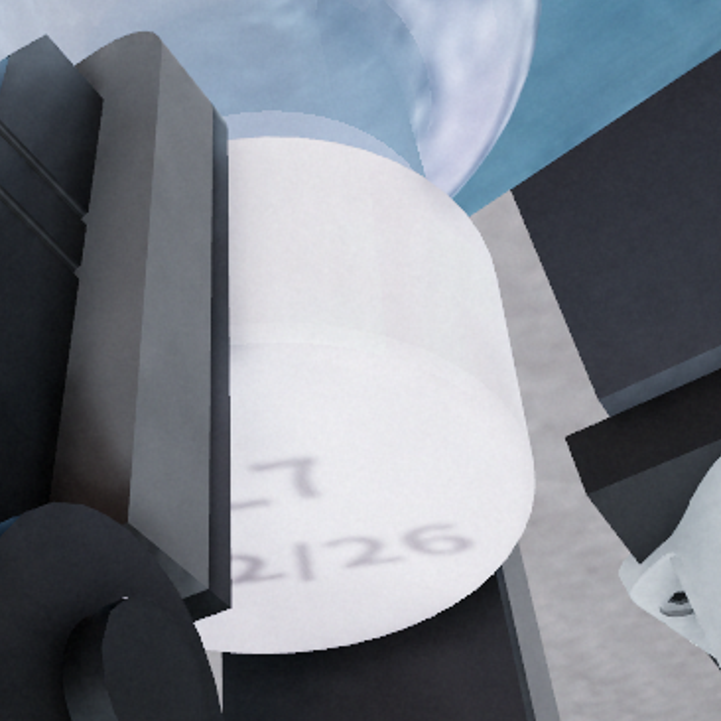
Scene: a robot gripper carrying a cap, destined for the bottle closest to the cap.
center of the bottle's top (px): x=257, y=268
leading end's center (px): x=263, y=324
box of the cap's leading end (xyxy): [35, 134, 497, 466]
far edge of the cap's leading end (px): x=282, y=466
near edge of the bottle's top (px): x=237, y=112
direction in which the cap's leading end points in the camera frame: [0.02, -0.71, 0.70]
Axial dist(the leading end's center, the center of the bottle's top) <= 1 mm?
no
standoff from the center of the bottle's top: 4.0 mm
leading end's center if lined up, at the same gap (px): x=262, y=305
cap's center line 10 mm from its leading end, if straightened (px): x=277, y=429
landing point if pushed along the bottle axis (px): x=258, y=287
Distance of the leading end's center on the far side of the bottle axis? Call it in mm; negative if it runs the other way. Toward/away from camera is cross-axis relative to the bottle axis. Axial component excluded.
1.8
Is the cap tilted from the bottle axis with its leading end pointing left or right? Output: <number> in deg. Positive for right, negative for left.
3
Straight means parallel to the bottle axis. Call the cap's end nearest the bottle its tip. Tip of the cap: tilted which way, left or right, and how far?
3° to the right
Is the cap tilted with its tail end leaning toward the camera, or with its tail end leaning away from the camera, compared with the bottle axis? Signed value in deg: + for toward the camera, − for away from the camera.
-1
